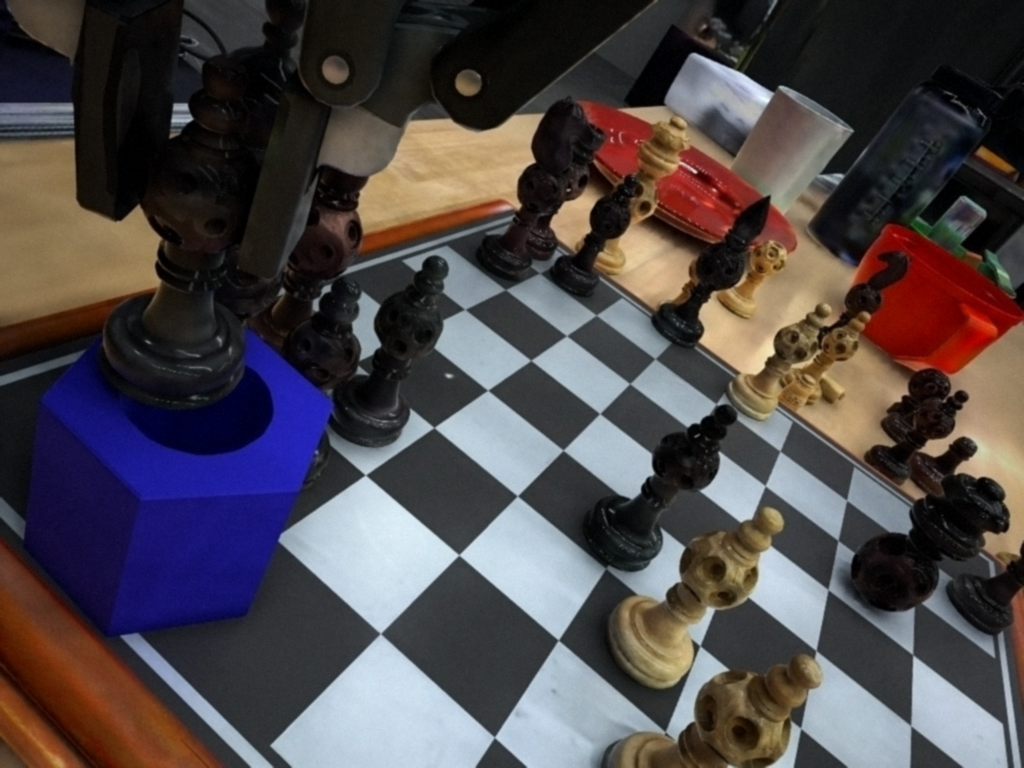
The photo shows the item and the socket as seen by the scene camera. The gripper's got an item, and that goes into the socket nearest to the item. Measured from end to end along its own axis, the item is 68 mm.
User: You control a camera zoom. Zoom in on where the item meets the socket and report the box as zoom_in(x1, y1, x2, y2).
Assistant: zoom_in(0, 50, 570, 620)
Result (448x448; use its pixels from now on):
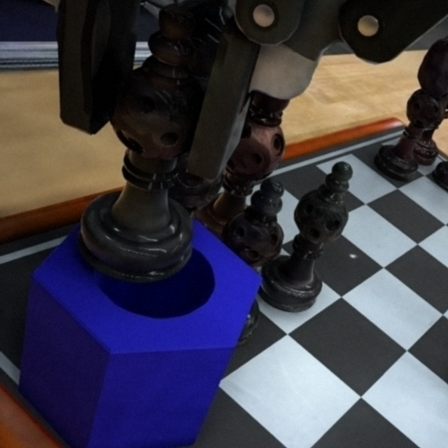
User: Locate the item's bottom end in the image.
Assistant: x=139, y=245
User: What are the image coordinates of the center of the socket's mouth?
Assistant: x=160, y=275
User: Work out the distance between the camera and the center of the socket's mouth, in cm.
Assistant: 17.4 cm
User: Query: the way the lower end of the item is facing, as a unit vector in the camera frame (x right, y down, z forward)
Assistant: [-0.39, 0.70, 0.60]
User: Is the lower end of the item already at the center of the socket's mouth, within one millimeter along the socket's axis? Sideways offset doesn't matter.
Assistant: no
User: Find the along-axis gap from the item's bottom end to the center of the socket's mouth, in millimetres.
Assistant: 5 mm
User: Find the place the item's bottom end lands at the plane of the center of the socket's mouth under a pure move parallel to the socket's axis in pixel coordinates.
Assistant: x=136, y=257
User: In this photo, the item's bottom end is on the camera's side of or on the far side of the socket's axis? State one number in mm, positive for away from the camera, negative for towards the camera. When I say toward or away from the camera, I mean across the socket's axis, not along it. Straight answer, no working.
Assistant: 5
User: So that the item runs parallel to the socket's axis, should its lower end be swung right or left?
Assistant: left
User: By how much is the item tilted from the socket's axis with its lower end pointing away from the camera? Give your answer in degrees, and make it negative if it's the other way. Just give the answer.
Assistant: 3
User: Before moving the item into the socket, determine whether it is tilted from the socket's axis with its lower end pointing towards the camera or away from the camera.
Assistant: away
